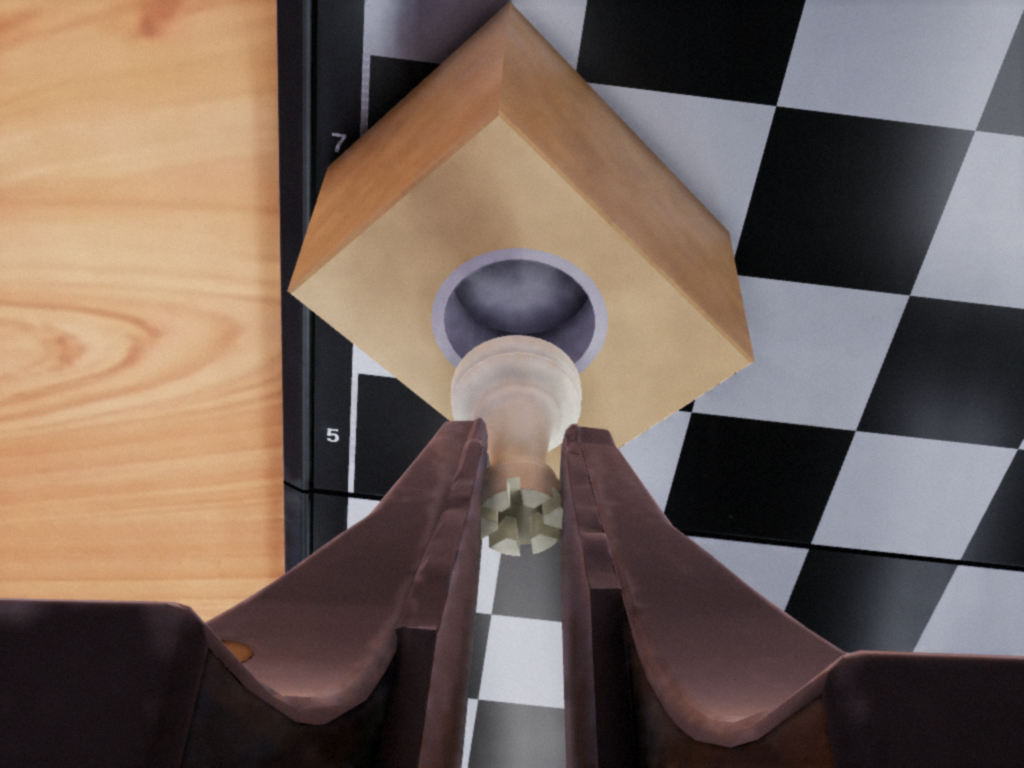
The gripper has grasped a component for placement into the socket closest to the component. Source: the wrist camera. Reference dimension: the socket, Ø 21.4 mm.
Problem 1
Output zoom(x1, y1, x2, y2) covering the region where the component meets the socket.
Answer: zoom(250, 230, 650, 630)
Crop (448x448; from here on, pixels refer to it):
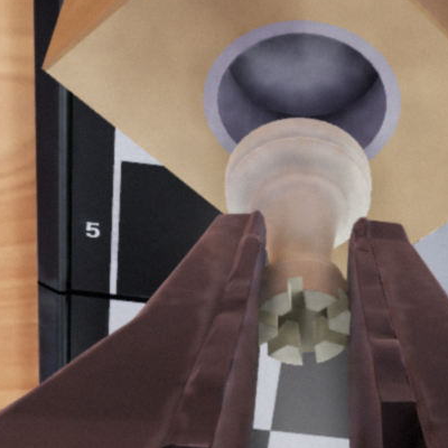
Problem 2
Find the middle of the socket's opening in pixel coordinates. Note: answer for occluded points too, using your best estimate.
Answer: (301, 104)
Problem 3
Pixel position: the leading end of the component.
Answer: (297, 175)
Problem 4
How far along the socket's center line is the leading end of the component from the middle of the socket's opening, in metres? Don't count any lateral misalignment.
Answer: 0.0086 m
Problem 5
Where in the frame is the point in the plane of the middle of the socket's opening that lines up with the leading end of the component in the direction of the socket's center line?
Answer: (300, 133)
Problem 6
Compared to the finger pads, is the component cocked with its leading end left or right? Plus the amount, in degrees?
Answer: 3 degrees left
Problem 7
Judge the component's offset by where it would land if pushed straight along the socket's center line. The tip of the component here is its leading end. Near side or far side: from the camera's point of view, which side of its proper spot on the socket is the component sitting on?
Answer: Far side
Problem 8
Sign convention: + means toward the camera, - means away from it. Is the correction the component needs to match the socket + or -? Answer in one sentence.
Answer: The correction is +.
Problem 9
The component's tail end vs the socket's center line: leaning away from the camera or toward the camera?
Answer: Toward
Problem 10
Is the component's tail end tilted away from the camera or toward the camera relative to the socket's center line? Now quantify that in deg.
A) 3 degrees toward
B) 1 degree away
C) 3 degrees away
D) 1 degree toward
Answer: A
